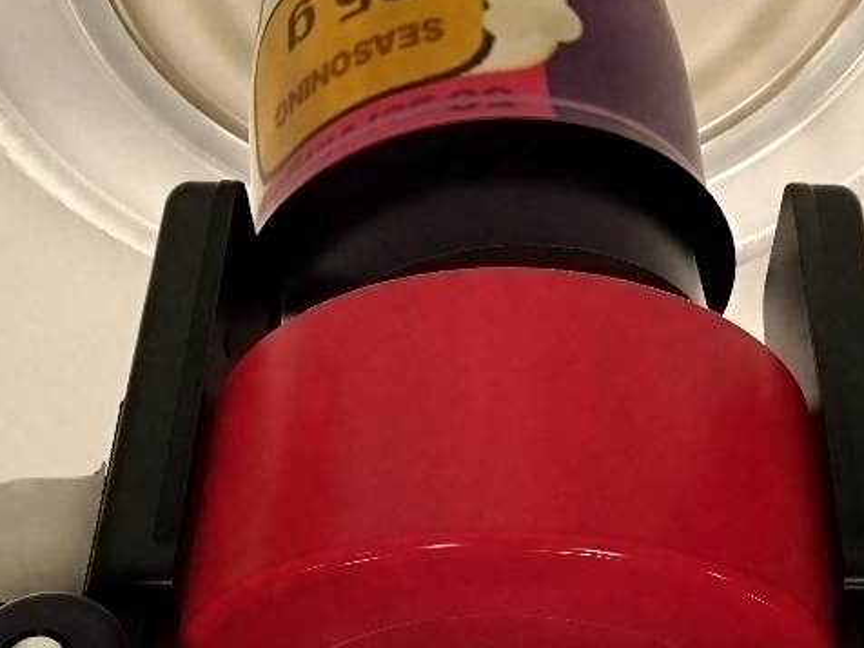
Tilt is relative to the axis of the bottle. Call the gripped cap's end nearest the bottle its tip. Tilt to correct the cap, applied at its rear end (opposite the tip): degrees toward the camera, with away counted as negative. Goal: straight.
3°

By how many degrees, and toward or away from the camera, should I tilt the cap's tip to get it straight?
3 degrees, away from the camera.

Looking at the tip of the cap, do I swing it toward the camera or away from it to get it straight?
Away

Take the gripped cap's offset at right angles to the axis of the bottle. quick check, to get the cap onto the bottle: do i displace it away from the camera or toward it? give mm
away from the camera, 10.3 mm

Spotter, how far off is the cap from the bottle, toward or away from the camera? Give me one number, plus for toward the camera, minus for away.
+10.3 mm

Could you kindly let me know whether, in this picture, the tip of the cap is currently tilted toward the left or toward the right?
The tip is tilted toward the right.

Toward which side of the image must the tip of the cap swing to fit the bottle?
Left

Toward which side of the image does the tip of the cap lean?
Right
